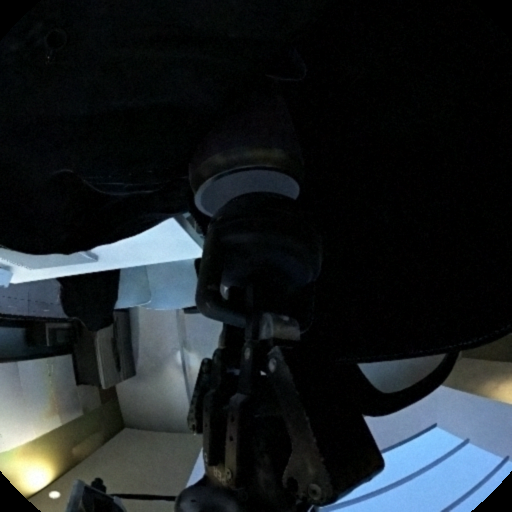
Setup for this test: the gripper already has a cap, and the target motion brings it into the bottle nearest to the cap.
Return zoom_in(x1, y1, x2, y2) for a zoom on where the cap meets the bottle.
zoom_in(160, 100, 360, 300)
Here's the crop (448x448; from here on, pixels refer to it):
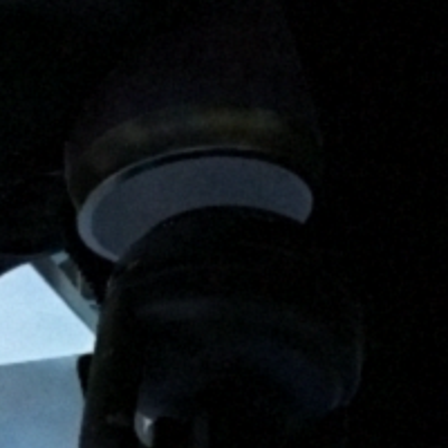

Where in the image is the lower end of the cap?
[236, 290]

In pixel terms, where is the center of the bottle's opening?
[202, 221]

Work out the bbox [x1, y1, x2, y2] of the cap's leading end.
[126, 205, 347, 351]

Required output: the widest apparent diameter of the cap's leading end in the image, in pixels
221

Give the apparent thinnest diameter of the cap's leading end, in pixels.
145

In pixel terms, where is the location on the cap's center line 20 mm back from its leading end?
[230, 342]

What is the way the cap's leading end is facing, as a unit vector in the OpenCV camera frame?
[0.10, -0.83, 0.55]

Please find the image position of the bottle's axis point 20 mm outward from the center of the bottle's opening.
[210, 279]

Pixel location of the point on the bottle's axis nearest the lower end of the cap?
[210, 285]

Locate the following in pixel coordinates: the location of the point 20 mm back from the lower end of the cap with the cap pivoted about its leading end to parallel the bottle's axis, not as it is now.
[245, 351]

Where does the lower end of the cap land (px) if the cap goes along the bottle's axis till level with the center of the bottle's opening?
[226, 228]

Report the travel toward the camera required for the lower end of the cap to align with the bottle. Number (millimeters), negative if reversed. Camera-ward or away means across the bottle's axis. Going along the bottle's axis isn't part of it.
7

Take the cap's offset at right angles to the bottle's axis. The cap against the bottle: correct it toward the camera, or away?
toward the camera

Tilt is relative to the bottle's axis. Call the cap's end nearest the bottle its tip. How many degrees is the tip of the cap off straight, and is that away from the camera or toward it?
21°, away from the camera

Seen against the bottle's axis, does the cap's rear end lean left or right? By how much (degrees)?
11° left

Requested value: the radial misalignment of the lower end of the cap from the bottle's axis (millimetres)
11
